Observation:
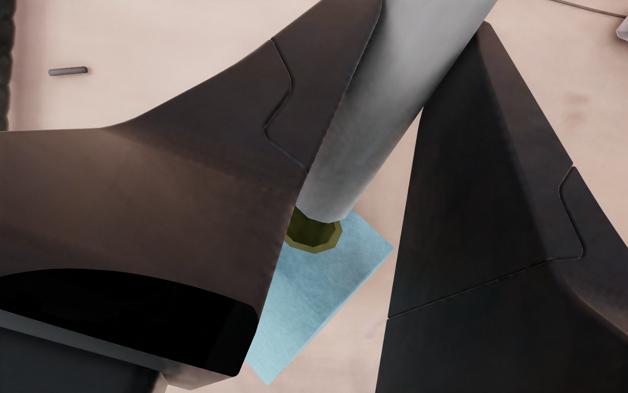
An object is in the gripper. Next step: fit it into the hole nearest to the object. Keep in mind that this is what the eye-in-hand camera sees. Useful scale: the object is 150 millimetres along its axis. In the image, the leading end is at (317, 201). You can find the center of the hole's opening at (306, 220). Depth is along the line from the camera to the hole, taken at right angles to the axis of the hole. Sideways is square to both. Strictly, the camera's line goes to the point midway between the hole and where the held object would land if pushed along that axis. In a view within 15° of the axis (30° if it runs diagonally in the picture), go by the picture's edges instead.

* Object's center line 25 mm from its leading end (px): (359, 130)
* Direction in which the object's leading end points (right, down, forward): [-0.36, 0.62, 0.70]
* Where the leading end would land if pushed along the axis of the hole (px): (303, 226)
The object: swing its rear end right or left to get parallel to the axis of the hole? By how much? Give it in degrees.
1° left
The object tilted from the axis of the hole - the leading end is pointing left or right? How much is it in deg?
1° left
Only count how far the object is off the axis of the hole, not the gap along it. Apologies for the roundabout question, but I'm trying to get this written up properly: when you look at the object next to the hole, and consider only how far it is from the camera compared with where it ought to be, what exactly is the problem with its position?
It's too close to the camera
